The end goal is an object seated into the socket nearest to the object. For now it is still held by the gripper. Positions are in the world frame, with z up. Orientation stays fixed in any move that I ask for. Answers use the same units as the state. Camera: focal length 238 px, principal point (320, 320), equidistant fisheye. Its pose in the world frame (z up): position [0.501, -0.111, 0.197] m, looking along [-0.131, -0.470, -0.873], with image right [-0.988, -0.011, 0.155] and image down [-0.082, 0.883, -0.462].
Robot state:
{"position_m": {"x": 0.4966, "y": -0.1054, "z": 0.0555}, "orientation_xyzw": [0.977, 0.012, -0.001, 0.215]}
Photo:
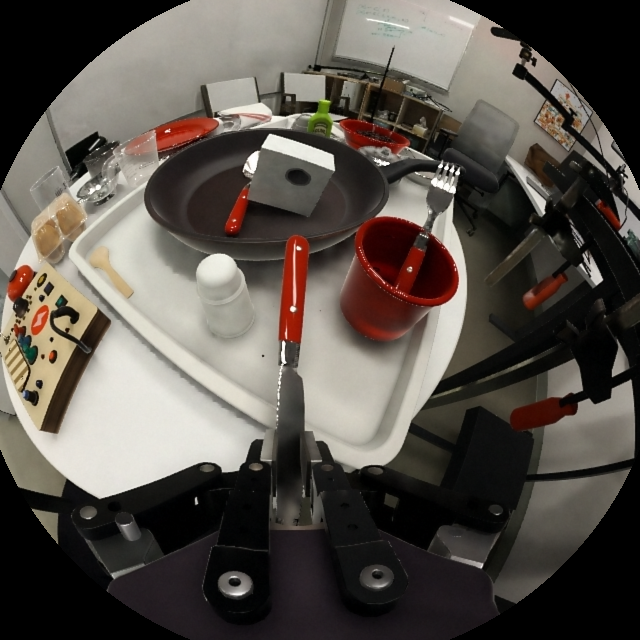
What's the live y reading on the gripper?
-0.1054
